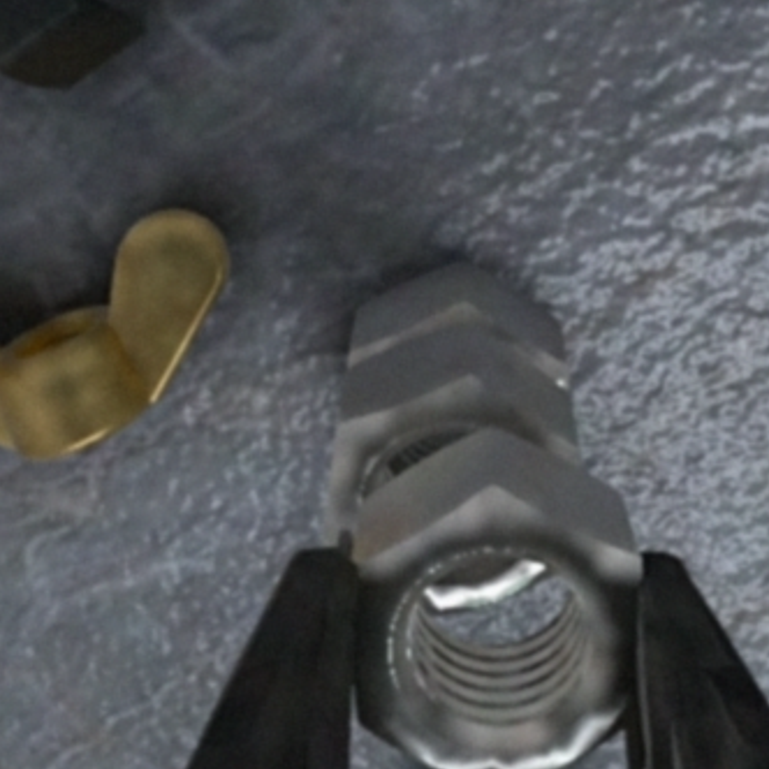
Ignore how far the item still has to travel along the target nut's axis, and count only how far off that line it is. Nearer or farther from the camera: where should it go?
nearer

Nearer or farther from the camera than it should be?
farther

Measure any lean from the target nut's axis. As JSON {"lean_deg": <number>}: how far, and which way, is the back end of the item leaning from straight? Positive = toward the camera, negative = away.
{"lean_deg": 7}

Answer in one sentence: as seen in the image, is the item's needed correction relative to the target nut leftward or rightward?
Its needed correction is leftward.

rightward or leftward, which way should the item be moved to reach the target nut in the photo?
leftward
